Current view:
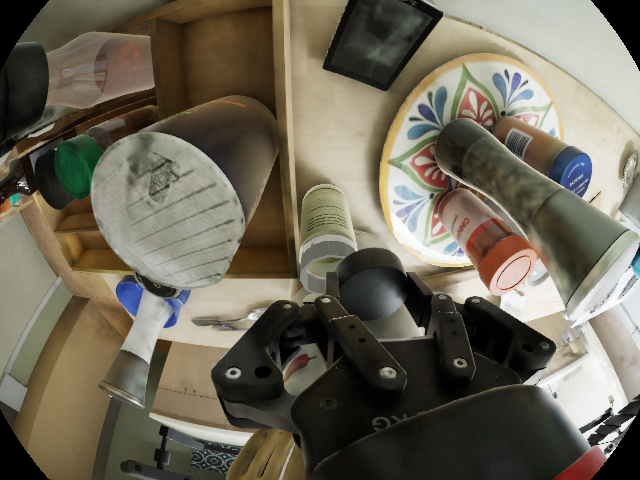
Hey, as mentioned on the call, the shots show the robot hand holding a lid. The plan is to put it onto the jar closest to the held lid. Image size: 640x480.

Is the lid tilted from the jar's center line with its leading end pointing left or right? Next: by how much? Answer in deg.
Left, 1°

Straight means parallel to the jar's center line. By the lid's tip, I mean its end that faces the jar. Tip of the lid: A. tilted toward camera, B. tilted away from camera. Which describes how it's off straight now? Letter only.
B

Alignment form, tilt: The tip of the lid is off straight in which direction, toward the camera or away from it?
The tip is off straight by 6° away from the camera.

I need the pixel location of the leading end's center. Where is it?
(368, 277)

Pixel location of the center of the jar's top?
(331, 278)

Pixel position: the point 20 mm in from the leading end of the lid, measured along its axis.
(373, 297)

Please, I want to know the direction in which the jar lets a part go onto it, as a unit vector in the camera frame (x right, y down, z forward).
[-0.03, -0.61, 0.79]

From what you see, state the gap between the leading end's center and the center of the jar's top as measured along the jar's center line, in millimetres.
4.6 mm

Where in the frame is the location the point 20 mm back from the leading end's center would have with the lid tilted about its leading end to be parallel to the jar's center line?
(373, 299)

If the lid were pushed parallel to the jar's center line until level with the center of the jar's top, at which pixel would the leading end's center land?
(367, 272)
